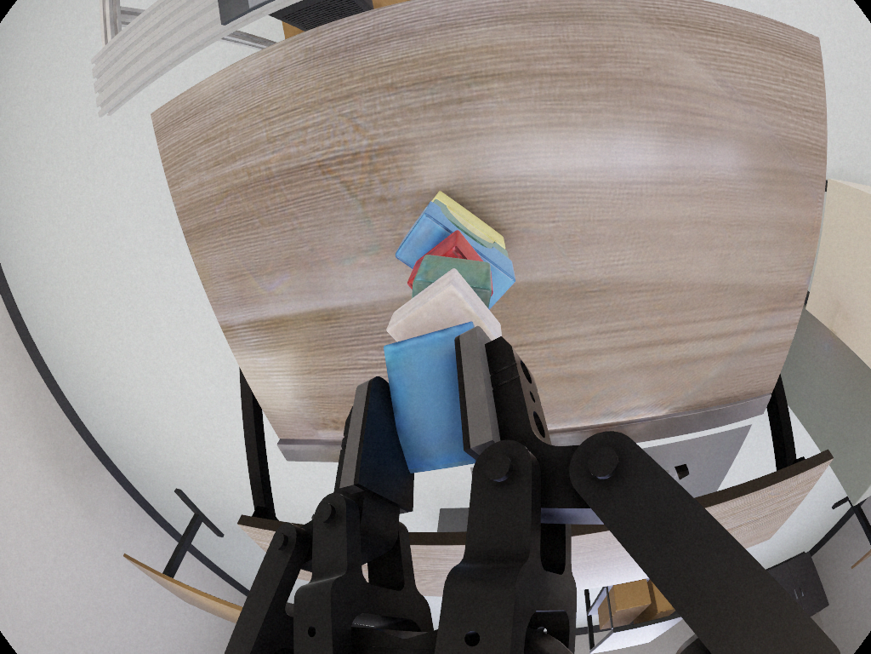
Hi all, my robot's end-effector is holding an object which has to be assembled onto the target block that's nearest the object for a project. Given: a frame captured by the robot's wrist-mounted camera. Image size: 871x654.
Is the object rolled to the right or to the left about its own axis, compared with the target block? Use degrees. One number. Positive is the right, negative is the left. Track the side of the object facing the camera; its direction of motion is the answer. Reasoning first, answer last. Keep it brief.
Across its leading end, its midline runs from (401, 378) to (487, 357)
Matched to the target block, that would run from (409, 388) to (480, 346)
So it's rolled about 19° to the right
Answer: 19
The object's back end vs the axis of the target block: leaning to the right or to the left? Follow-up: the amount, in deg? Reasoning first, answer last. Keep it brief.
Leading end at (443, 368)
20 mm back along its center line: (437, 412)
If it were straight, that would be at (436, 411)
The difference has a component of 0.2 px to the right
At about 3.61 px/mm, that's 0.2 / 3.61 = 0.1 mm
Its back end leans asin(0.1 / 20) = 0° that way
Answer: 0°
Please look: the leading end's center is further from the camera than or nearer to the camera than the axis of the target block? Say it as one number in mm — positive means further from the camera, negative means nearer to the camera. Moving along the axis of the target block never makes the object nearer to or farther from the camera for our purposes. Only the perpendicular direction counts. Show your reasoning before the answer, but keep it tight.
Leading end at (443, 368), target block at (443, 338)
Gap along the axis ≈ 13.3 mm
Pushed straight on, it lands at (446, 346)
Its miss has a component of 7.5 px further from the camera
Scale that way ≈ 2.41 px/mm
Offset = 7.5 / 2.41 = 3.1 mm
Answer: 3.1
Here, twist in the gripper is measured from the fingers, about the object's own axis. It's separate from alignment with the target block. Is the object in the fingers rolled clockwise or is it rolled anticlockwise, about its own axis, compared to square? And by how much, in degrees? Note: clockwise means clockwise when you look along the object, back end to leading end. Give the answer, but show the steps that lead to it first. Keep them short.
Across its leading end, its midline runs from (401, 378) to (487, 357)
Square in the fingers, that would run from (406, 385) to (483, 349)
So it's rolled about 13° clockwise
Answer: 13° clockwise
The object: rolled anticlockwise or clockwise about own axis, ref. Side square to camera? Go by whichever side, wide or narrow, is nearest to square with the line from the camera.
anticlockwise
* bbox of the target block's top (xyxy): [383, 282, 504, 384]
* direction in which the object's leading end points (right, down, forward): [0.10, -0.51, 0.86]
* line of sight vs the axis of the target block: 33°
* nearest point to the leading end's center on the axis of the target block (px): (439, 360)
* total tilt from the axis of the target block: 0°
